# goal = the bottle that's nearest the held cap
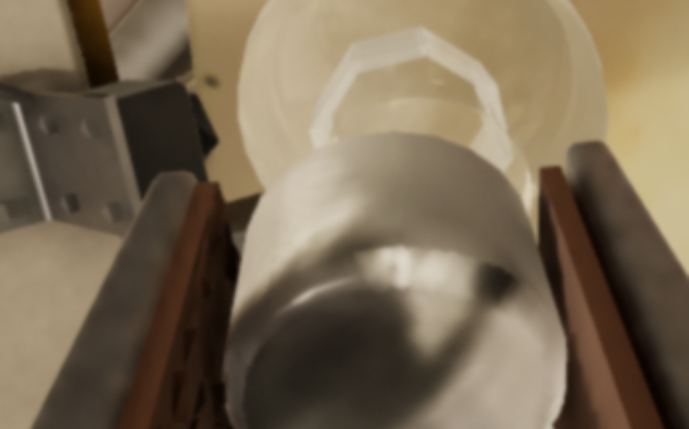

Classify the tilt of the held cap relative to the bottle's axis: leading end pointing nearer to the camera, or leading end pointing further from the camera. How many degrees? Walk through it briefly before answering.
If it were straight, the held cap would be seen about 23° from end-on
It's seen about 38° from end-on
Its tail end leans 38 - 23 = 15° further from the camera, so its leading end points nearer to the camera
So: 15° nearer
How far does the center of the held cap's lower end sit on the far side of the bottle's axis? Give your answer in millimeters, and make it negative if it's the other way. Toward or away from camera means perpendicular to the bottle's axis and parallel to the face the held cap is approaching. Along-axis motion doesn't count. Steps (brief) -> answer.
Leading end at [390, 255], bottle at [411, 145]
Gap along the axis ≈ 15.2 mm
Pushed straight on, it lands at [388, 206]
Its miss has a component of 58.7 px further from the camera
Scale that way ≈ 7.89 px/mm
Offset = 58.7 / 7.89 = 7.4 mm
So: 7.4
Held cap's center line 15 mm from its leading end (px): [396, 360]
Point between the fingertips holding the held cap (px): [391, 272]
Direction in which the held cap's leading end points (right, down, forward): [-0.07, -0.48, 0.87]
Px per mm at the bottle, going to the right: 8.3
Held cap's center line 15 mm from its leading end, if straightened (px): [393, 323]
